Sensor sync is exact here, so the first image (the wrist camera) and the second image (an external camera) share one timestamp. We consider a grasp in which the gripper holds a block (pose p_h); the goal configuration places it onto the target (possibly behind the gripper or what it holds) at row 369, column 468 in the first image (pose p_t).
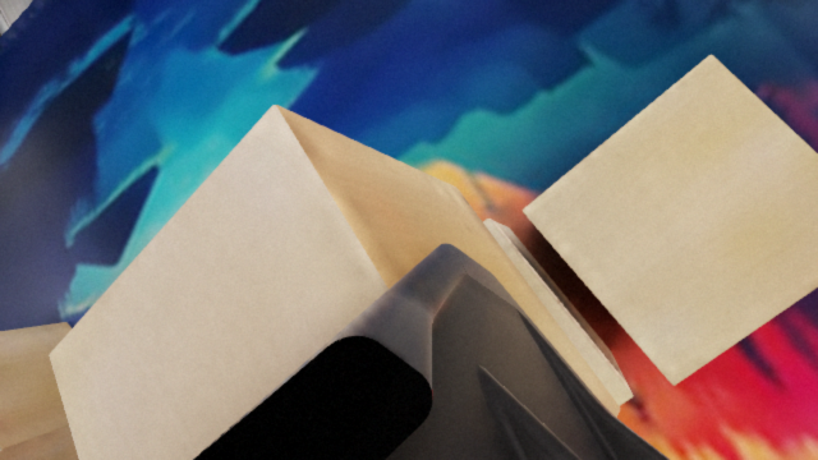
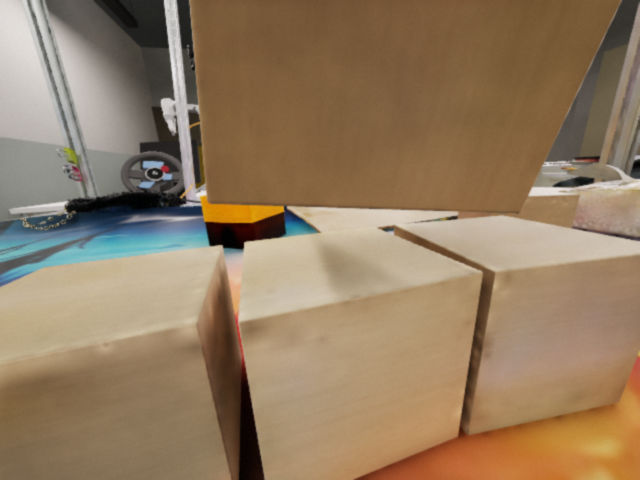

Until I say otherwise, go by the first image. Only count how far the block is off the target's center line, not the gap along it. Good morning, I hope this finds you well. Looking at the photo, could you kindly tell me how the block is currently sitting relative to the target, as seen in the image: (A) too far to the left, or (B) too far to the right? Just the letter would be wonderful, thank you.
A

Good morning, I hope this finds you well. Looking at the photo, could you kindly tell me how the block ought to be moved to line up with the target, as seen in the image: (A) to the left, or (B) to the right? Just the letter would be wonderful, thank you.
B

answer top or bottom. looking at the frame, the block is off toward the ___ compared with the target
top

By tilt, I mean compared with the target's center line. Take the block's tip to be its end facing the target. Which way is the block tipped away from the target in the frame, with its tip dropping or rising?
dropping

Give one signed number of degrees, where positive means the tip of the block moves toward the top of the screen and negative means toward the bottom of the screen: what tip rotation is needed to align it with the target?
4.0

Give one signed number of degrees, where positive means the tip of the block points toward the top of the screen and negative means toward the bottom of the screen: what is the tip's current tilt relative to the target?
-4.0

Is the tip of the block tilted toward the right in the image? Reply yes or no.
yes
